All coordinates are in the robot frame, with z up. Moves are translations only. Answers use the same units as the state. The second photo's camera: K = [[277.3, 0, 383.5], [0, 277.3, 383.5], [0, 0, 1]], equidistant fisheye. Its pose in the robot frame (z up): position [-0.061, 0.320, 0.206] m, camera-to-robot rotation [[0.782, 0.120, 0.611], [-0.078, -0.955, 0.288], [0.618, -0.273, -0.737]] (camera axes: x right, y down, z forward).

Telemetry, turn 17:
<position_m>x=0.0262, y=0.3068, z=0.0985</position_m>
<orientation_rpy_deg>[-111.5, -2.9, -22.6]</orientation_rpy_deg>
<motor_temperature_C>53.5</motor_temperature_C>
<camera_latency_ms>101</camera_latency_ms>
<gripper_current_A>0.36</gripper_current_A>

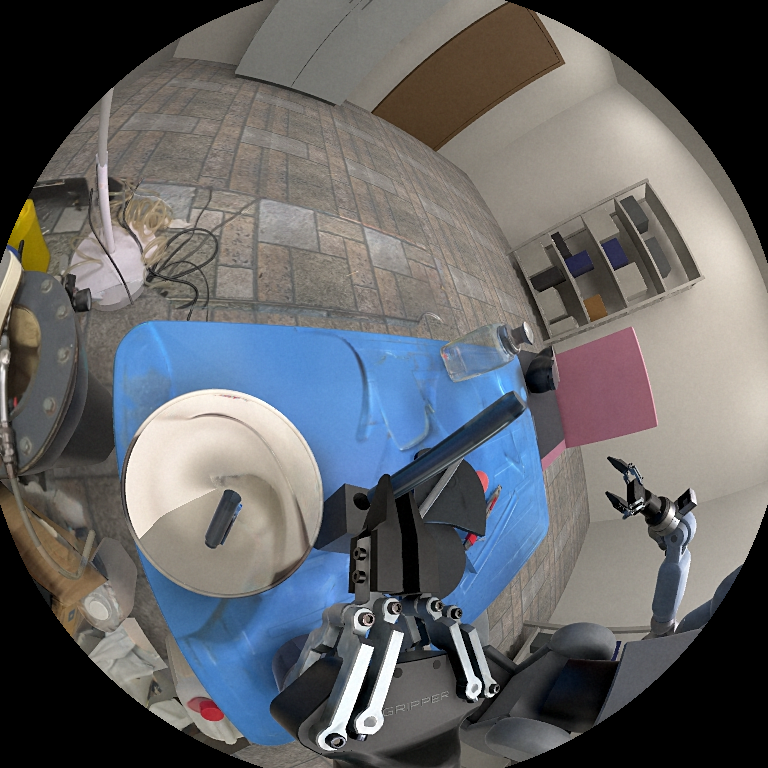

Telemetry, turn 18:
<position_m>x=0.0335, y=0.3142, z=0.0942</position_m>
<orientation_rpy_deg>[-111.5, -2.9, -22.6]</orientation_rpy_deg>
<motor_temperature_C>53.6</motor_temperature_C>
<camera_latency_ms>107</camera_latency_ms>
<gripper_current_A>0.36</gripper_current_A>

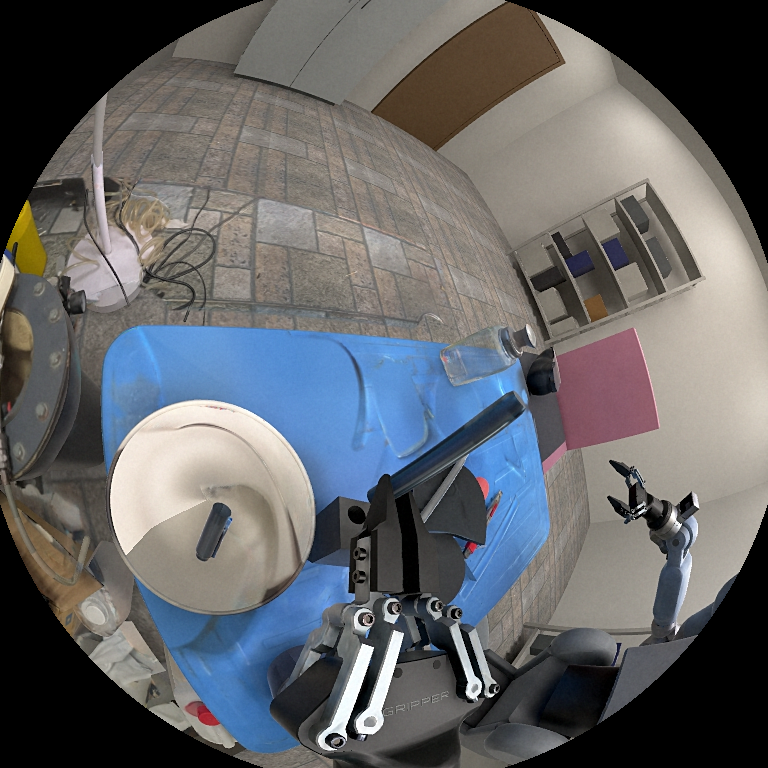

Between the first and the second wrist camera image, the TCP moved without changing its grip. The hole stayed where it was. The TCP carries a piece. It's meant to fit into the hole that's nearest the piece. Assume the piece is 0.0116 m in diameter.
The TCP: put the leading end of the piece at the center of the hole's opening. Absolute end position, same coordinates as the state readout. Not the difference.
x=0.0363, y=0.3016, z=0.0693
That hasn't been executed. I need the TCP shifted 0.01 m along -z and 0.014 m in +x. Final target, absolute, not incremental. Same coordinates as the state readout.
x=0.0475, y=0.3142, z=0.0842
